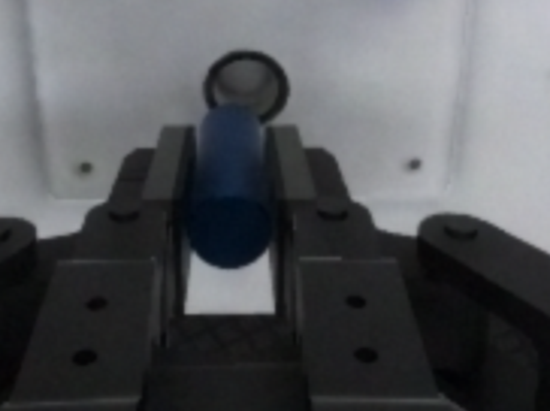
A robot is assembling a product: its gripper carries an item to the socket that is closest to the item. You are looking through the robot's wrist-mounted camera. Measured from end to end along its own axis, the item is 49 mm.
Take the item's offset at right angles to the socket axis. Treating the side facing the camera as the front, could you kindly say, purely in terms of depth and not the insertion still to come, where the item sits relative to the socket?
Behind it
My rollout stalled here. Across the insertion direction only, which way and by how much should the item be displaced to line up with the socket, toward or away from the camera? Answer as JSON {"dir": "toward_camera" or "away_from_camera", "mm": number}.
{"dir": "toward_camera", "mm": 5}
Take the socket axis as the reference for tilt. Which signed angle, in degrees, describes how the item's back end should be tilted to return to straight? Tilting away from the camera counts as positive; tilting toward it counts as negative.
+6.2°
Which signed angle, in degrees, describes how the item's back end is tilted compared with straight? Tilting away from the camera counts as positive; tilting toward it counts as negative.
-6.2°
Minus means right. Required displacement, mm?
-4 mm
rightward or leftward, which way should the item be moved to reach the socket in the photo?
rightward
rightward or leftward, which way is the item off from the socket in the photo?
leftward
